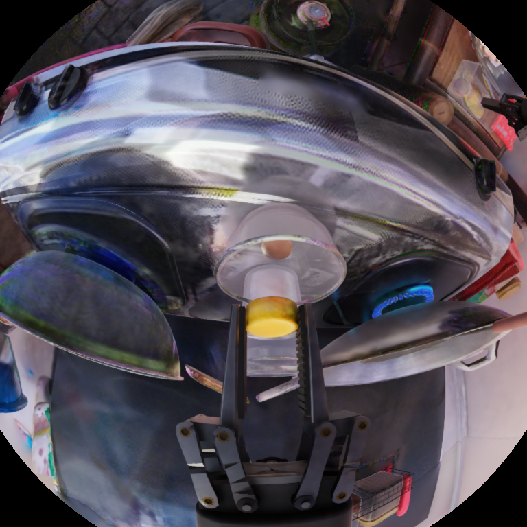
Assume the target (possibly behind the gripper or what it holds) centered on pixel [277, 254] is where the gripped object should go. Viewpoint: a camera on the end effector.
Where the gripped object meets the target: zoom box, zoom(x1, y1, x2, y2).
zoom(180, 190, 330, 340)
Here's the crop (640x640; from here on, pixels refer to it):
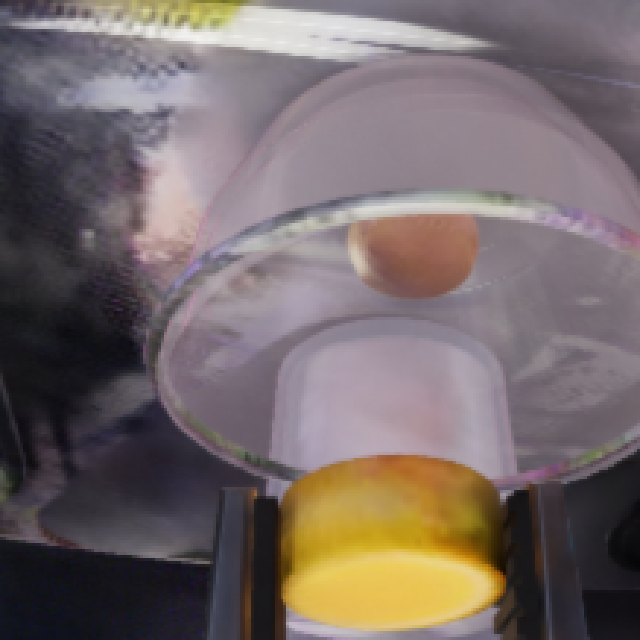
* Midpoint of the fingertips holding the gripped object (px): (390, 522)
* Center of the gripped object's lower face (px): (390, 505)
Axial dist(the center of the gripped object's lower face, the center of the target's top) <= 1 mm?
No
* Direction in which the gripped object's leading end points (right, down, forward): [0.01, -0.77, 0.63]
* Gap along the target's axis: 46.4 mm
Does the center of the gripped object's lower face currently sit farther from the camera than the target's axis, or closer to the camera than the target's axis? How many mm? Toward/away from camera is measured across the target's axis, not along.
7.2 mm closer
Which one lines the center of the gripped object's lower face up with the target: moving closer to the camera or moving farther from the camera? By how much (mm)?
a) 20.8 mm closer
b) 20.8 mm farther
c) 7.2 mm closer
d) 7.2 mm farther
d
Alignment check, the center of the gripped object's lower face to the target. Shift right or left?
Right
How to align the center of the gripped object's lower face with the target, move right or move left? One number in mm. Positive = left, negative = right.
-4.8
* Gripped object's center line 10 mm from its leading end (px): (390, 568)
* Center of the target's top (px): (416, 275)
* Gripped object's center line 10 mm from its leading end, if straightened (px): (390, 571)
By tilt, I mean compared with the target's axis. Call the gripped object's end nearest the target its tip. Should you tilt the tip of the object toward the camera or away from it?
toward
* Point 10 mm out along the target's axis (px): (417, 322)
